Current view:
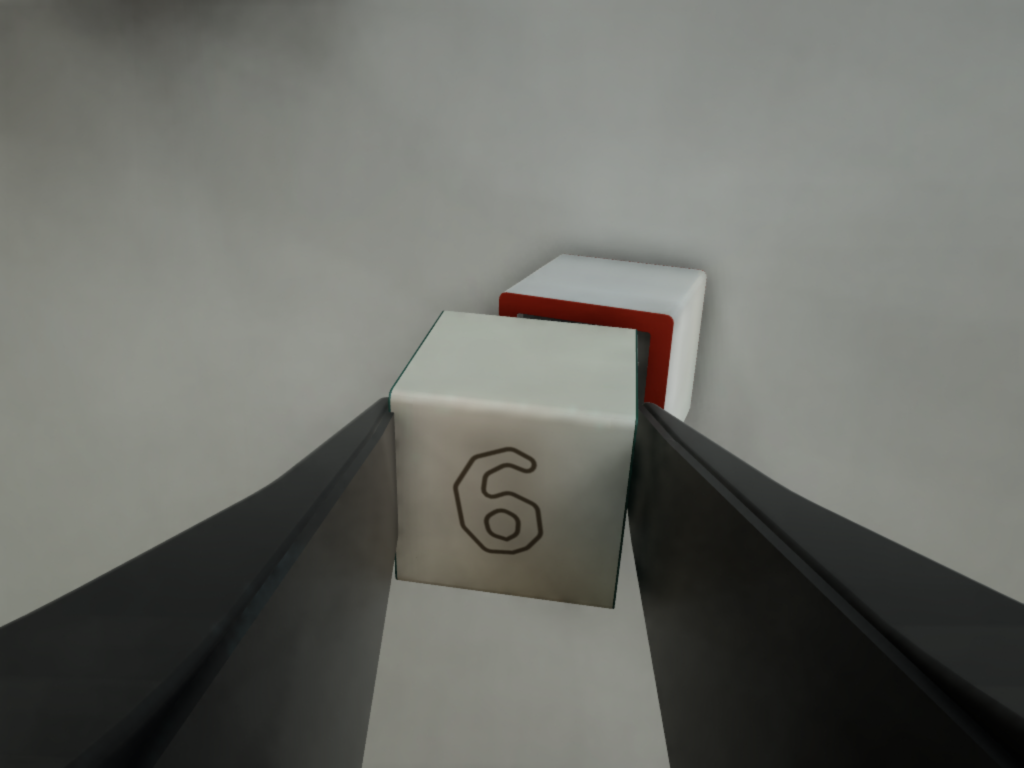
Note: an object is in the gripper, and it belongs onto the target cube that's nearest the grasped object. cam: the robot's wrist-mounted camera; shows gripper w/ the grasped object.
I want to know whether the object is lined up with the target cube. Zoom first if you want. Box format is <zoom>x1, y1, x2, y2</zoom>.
<zoom>330, 190, 780, 640</zoom>
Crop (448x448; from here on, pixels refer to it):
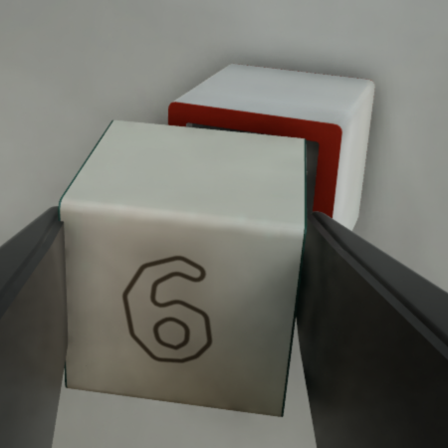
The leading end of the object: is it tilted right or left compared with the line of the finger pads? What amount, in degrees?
10 deg right
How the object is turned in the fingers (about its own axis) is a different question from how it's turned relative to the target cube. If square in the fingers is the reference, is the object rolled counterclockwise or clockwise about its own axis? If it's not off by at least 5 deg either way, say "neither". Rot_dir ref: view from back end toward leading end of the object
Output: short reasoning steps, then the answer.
Across its leading end, its midline runs from (113, 201) to (297, 221)
Square in the fingers, that would run from (113, 202) to (297, 220)
So it's rolled about 0°
Answer: neither
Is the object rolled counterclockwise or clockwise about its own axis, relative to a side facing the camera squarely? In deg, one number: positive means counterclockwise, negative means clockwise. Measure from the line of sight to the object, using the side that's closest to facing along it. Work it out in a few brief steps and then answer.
Across its leading end, its midline runs from (113, 201) to (297, 221)
Square to the camera, that would run from (115, 187) to (293, 235)
So it's rolled about 10° counterclockwise
Answer: 10
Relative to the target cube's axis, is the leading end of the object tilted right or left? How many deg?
14 deg left
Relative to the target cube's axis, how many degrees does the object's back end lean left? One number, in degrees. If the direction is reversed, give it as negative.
-14
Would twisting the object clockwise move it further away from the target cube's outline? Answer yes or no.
Yes
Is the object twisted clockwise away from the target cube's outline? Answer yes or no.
Yes
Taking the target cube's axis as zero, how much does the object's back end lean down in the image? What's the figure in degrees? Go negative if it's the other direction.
3
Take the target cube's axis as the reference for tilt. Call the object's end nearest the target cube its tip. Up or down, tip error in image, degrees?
Up 3°
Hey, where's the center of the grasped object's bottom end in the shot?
(204, 211)
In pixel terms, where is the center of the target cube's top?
(246, 196)
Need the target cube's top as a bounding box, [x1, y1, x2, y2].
[164, 100, 343, 291]
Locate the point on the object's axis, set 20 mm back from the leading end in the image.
(186, 275)
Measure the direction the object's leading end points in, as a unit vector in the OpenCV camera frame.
[0.15, -0.43, 0.89]
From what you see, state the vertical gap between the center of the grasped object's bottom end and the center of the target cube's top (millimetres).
7.6
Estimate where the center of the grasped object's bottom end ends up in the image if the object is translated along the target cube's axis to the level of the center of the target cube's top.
(219, 194)
